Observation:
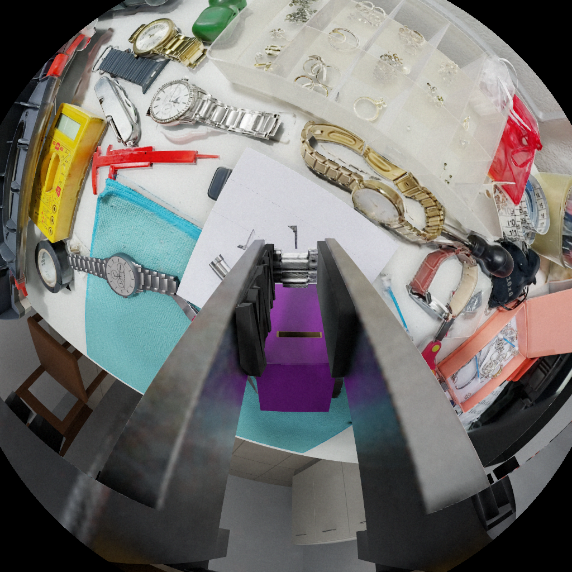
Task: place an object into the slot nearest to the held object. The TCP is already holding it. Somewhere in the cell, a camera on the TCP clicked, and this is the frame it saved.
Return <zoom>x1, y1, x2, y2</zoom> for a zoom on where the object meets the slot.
<zoom>240, 240, 380, 380</zoom>
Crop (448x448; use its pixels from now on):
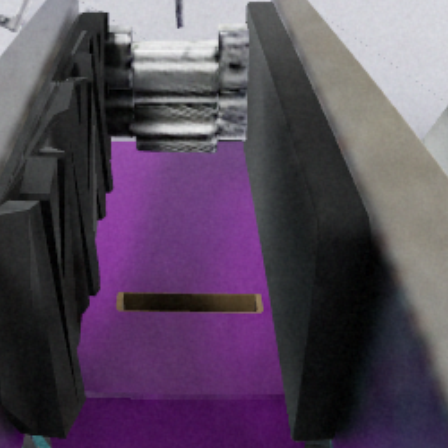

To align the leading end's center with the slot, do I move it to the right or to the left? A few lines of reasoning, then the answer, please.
Leading end at x=176, y=149, slot at x=189, y=302
Gap along the axis ≈ 24.0 mm
Pushed straight in, it lands at x=174, y=310
Its miss has a component of 14.5 px to the left
Scale that way ≈ 7.23 px/mm
Offset = 14.5 / 7.23 = 2.0 mm
Answer: Right

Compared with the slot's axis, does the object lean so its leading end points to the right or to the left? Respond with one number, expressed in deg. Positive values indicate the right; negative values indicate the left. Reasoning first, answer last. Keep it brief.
Leading end at x=176, y=149
10 mm back along its center line: x=176, y=74
If it were straight, that would be at x=177, y=71
The difference has a component of 1.3 px to the left
At about 8.59 px/mm, that's 1.3 / 8.59 = 0.2 mm
Its rear end leans asin(0.2 / 10) = 1° that way, so its leading end points to the right
Answer: 1

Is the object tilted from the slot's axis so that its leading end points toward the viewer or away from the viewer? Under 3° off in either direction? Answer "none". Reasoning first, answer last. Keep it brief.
If it were straight, the object would be seen about 67° from end-on
It's seen about 61° from end-on
Its rear end leans 67 - 61 = 6° toward the viewer, so its leading end points away from the viewer
Answer: Away

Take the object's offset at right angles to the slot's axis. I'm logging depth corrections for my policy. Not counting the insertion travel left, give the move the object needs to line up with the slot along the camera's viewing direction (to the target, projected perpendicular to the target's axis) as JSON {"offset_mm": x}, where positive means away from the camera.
{"offset_mm": 2.0}

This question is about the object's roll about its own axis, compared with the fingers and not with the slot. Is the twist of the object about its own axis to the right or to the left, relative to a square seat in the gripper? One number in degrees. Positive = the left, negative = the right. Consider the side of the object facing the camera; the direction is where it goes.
1

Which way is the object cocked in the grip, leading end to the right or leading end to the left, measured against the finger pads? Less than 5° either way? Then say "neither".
neither

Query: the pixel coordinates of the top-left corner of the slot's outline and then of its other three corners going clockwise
x=123, y=292, x=255, y=294, x=257, y=311, x=121, y=310

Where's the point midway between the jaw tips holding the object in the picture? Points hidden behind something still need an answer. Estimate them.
x=176, y=77

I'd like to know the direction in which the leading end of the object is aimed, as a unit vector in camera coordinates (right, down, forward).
[0.03, 0.88, 0.48]

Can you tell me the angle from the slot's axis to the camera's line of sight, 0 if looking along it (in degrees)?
55°

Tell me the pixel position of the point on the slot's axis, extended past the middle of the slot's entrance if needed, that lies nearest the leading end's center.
x=193, y=143
